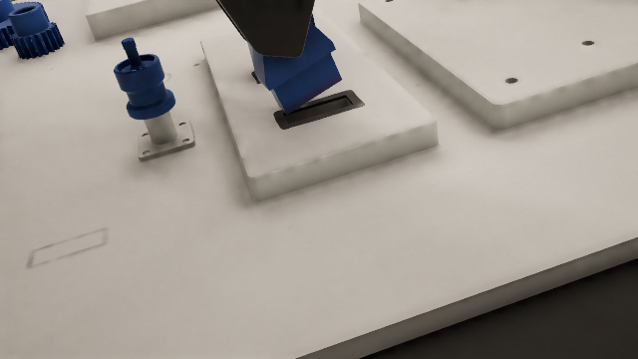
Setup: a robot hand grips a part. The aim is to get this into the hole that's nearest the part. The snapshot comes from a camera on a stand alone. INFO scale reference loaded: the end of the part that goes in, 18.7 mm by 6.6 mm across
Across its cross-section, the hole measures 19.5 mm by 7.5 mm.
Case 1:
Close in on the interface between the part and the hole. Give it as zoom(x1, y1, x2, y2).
zoom(260, 10, 400, 150)
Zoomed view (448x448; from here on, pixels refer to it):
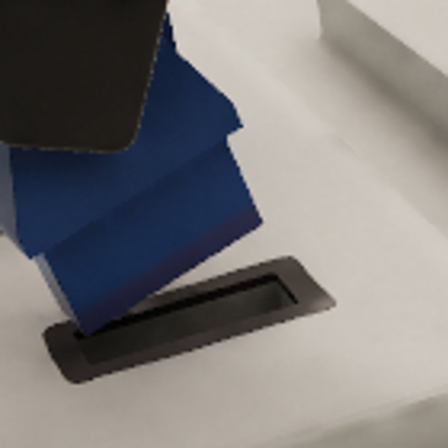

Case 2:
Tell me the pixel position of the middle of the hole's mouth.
(184, 318)

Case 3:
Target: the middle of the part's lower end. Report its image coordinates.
(161, 267)

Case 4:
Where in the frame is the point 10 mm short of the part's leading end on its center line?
(115, 174)

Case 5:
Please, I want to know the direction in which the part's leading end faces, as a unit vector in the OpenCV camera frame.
[0.38, 0.71, 0.59]

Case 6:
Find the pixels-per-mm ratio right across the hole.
11.3

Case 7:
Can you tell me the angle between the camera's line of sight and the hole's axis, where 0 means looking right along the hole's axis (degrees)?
63.6

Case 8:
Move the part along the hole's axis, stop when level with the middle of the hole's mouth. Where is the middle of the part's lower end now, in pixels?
(170, 307)

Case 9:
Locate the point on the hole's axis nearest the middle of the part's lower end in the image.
(176, 277)

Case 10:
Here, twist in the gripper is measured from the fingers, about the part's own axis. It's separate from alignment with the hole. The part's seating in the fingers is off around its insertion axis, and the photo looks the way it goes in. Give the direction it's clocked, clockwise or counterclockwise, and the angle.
counterclockwise, 3.2°

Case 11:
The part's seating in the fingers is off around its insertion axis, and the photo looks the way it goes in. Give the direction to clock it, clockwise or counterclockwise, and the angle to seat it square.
clockwise, 3.2°

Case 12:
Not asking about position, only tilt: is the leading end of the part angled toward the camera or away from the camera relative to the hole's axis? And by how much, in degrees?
4.5° away

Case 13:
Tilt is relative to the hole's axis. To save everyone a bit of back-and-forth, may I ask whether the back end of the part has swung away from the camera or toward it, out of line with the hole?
Toward

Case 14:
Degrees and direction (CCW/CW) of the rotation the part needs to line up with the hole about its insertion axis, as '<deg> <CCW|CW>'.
8.2 CW

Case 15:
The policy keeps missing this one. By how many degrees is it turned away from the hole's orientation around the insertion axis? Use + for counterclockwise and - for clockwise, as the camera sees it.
8.2°

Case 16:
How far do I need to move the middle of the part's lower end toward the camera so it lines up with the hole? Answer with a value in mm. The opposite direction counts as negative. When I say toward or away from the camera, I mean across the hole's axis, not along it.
2.7
